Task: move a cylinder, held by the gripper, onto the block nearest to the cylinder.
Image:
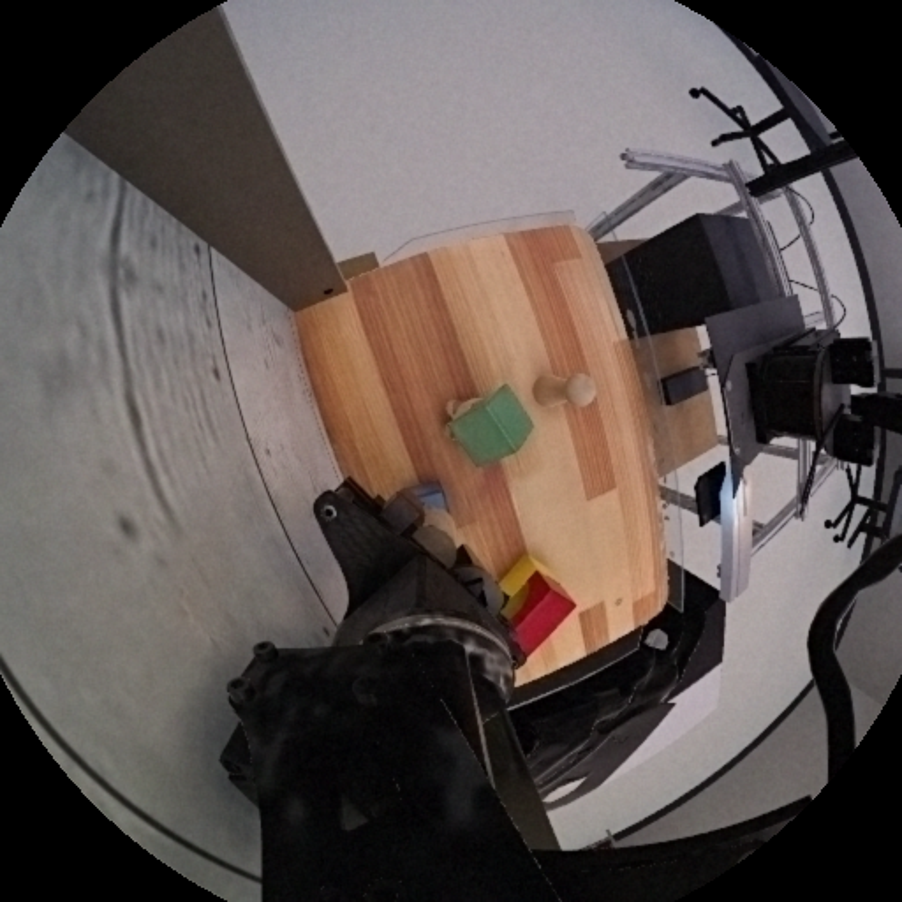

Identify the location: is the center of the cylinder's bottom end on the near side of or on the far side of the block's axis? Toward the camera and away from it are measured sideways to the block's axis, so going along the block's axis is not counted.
near side

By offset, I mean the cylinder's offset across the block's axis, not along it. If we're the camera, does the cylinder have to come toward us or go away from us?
away from us

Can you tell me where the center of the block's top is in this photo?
(427, 517)

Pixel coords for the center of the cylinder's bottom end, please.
(428, 530)

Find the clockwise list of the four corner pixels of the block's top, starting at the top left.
(399, 500), (443, 489), (454, 532), (411, 543)

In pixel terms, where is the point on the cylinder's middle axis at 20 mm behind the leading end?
(426, 545)

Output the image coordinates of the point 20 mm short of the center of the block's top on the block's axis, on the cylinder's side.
(429, 528)

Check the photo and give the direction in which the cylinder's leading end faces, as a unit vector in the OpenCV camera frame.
[0.00, -0.16, 0.99]

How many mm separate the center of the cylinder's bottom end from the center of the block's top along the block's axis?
Can't tell exactly at this size: about 16 to 39 mm. A closer look would settle it.

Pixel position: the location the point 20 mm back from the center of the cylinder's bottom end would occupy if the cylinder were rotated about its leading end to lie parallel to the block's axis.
(432, 544)

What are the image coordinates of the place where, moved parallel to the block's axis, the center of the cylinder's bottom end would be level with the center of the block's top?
(425, 511)
